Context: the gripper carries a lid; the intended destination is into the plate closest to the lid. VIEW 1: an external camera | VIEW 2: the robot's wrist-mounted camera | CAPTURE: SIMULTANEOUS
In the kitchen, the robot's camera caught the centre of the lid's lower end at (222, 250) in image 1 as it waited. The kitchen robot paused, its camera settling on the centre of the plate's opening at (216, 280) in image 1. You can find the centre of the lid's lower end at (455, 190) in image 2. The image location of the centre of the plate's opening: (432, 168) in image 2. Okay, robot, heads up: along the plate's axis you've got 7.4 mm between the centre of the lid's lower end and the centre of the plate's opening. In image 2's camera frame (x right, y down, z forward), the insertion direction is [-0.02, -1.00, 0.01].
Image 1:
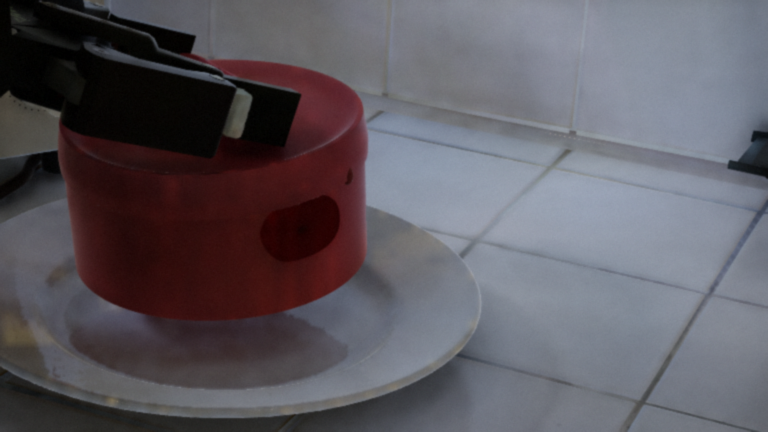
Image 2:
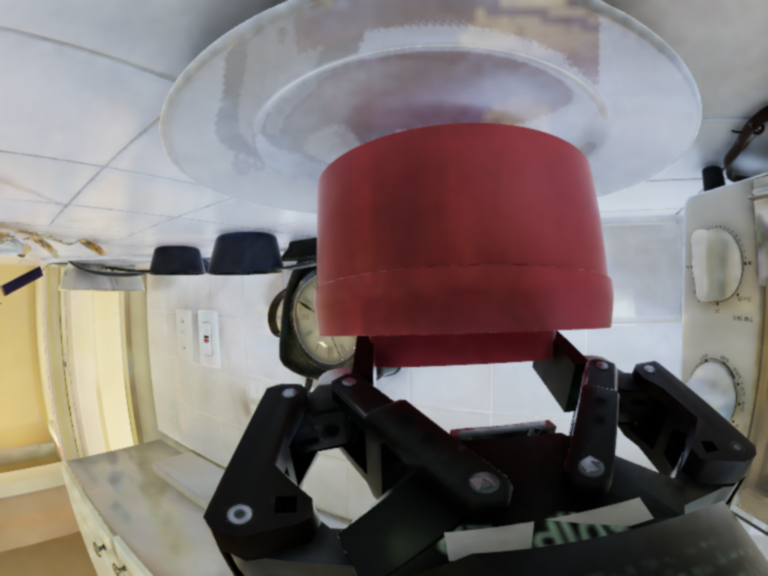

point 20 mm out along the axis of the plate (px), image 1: (217, 235)
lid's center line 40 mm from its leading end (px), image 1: (216, 160)
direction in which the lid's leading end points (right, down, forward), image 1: [0.02, 0.90, 0.44]
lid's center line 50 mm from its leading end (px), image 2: (461, 306)
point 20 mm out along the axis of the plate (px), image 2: (435, 215)
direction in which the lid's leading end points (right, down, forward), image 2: [-0.02, -0.99, 0.11]
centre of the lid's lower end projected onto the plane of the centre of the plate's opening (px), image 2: (454, 174)
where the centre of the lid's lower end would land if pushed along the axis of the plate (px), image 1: (222, 266)

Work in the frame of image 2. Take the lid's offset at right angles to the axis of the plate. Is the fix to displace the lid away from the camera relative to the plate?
No

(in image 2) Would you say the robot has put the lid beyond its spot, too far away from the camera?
Yes

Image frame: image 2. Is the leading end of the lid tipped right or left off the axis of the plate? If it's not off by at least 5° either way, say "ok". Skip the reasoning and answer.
ok

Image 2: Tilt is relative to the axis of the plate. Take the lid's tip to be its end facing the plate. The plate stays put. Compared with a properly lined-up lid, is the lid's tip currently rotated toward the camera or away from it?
The tip is rotated 5.4° away from the camera.

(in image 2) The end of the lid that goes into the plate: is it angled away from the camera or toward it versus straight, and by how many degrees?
Away from the camera, 5.4°

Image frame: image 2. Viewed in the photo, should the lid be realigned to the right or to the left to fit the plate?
Left

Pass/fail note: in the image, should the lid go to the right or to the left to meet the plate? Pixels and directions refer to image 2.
To the left
